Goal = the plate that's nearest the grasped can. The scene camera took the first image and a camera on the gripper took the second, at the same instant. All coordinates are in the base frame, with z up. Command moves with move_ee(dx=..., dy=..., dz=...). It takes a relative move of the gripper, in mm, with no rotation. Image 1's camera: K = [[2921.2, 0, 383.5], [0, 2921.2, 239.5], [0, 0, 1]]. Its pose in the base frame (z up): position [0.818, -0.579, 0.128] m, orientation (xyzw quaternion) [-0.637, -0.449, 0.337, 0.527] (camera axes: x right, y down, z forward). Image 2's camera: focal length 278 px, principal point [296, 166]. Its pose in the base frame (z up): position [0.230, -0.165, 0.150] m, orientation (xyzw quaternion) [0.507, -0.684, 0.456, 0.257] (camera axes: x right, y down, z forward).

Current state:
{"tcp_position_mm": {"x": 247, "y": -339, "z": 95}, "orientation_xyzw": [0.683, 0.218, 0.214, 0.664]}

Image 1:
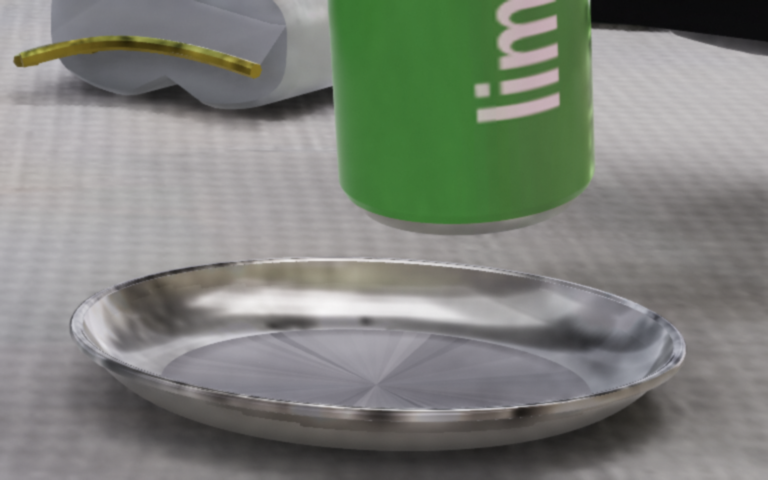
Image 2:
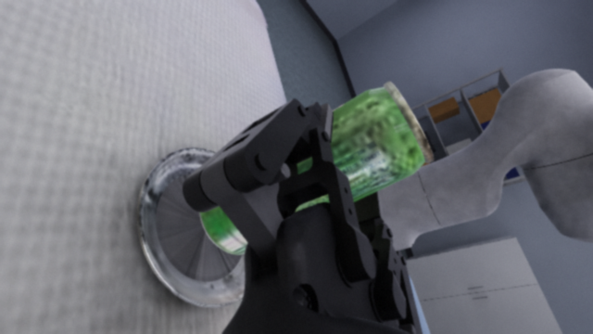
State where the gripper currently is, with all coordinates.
{"x": 247, "y": -339, "z": 95}
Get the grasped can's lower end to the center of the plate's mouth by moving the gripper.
move_ee(dx=3, dy=-21, dz=-28)
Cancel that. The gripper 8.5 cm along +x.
move_ee(dx=85, dy=0, dz=0)
